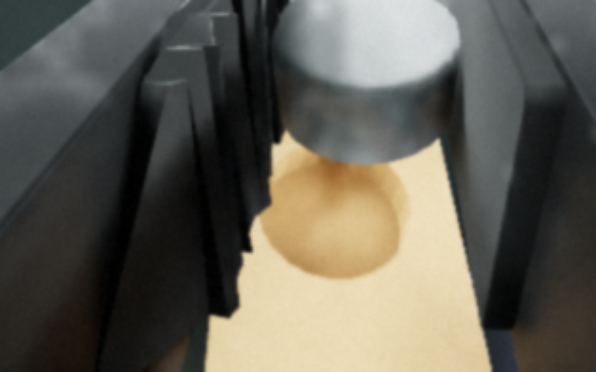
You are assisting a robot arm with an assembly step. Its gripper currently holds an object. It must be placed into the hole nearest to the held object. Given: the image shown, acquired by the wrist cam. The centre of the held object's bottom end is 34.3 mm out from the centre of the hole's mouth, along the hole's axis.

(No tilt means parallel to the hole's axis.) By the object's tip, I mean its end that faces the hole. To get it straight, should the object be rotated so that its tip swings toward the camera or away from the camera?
Away from the camera

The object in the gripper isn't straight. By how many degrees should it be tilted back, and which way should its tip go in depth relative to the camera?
4°, tip away from the camera

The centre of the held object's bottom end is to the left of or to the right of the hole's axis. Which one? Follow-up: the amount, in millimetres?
Left, 0.9 mm

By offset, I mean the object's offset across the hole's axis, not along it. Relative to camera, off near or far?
Near

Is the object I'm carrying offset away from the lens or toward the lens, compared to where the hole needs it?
It's offset toward the lens.

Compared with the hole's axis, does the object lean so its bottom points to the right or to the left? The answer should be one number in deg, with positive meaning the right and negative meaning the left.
13

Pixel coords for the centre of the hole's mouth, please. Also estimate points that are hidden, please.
x=337, y=203

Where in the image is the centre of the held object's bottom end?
x=366, y=104

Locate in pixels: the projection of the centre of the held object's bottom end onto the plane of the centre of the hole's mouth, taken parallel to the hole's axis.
x=325, y=222

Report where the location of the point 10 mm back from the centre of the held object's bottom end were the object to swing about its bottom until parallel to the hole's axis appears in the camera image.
x=382, y=56

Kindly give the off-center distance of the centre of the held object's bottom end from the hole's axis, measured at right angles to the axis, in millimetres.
4.7 mm

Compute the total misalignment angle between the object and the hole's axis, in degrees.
14°
